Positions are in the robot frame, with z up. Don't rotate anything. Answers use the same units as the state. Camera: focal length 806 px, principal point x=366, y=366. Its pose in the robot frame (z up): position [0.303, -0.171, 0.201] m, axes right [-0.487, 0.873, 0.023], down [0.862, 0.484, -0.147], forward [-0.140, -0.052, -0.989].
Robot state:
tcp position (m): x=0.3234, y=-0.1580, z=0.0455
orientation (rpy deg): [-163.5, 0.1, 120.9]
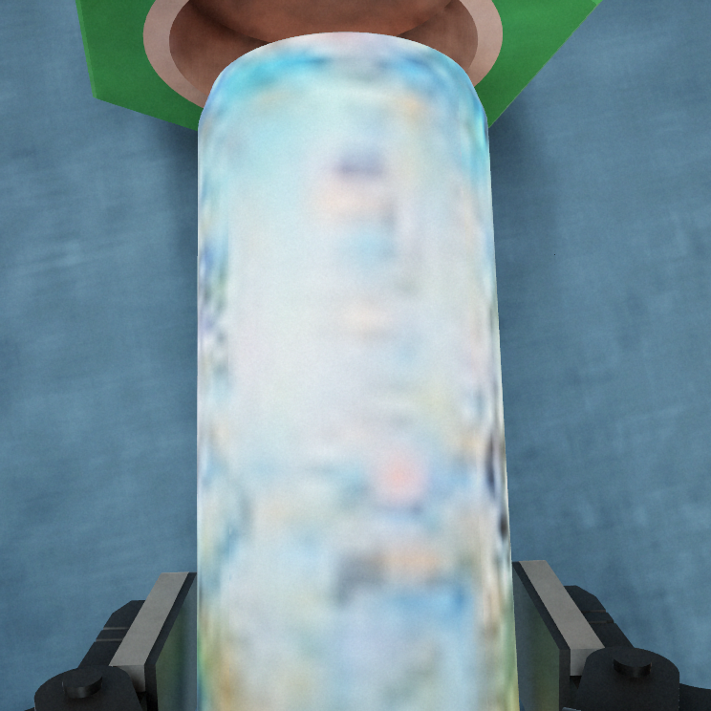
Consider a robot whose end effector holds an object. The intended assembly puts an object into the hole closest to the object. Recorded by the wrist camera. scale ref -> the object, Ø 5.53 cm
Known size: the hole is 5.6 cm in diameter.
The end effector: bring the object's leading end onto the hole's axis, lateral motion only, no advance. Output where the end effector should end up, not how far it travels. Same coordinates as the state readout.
x=0.3250, y=-0.1606, z=0.0547
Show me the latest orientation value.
[-163.5, 0.1, 120.9]
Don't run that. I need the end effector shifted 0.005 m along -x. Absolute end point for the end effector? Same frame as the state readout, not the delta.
x=0.3184, y=-0.1580, z=0.0455
